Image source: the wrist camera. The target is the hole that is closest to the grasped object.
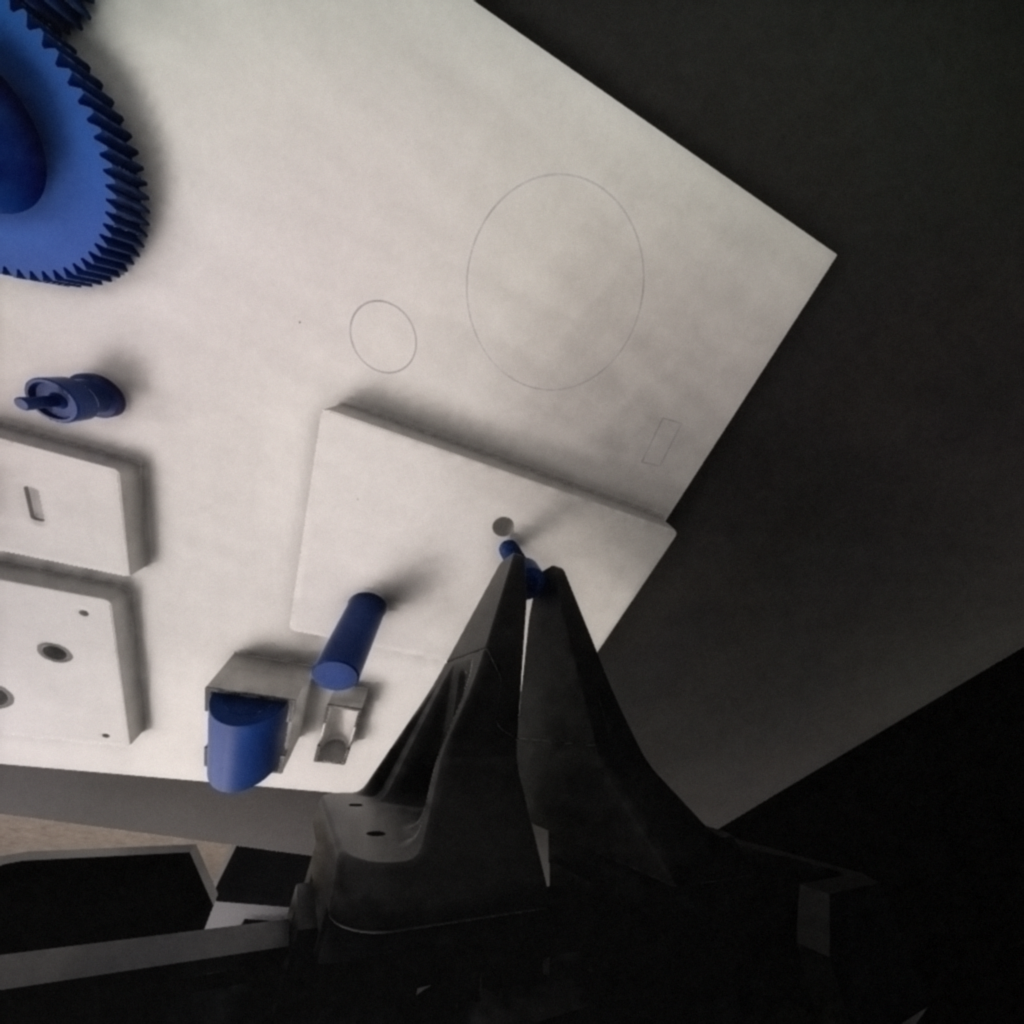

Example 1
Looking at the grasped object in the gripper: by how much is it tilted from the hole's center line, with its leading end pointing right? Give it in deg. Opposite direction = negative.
-11
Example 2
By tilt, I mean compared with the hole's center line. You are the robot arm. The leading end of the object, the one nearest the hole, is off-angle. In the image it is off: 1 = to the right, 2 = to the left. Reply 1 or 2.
2
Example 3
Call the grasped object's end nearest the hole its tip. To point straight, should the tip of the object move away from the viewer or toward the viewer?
toward
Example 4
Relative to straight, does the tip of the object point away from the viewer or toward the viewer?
away
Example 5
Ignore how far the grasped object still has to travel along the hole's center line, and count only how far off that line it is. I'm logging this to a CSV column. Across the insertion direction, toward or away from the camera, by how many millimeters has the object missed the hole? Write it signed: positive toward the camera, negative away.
-9
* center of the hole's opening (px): (503, 527)
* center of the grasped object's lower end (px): (508, 547)
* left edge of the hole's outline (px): (492, 528)
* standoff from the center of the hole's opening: 3 mm
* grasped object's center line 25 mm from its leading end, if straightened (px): (513, 585)
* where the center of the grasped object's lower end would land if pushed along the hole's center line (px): (507, 544)
